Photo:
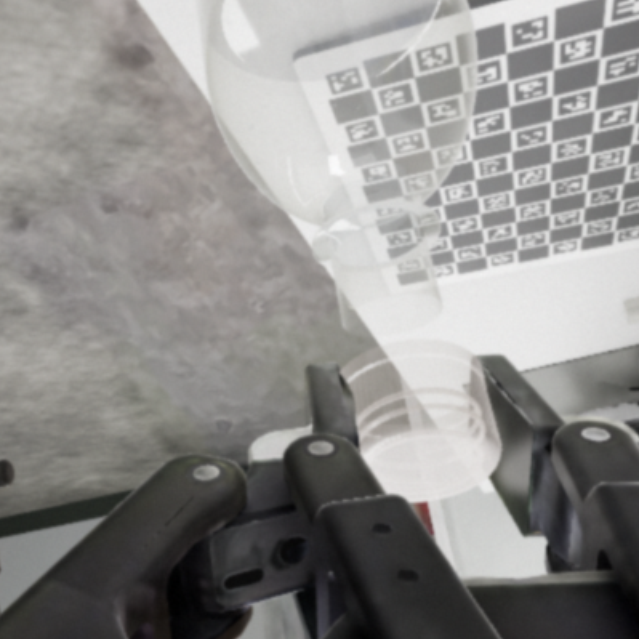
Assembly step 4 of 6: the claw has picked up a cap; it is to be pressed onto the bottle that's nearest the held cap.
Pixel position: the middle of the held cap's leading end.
(407, 384)
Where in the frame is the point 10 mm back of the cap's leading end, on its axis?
(415, 426)
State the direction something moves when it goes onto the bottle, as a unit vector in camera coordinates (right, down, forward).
[-0.12, -0.89, 0.43]
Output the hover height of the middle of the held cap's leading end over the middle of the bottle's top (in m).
0.0389 m
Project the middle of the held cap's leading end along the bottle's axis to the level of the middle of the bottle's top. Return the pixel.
(372, 225)
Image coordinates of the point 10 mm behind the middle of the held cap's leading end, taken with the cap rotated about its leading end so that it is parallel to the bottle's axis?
(417, 431)
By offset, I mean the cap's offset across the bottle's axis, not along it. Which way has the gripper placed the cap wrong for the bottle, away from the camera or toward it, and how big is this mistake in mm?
Toward the camera, 10.8 mm.
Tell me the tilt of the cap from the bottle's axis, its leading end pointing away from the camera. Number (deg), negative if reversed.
16.1
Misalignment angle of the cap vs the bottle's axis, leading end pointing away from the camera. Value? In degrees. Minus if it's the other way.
16.1
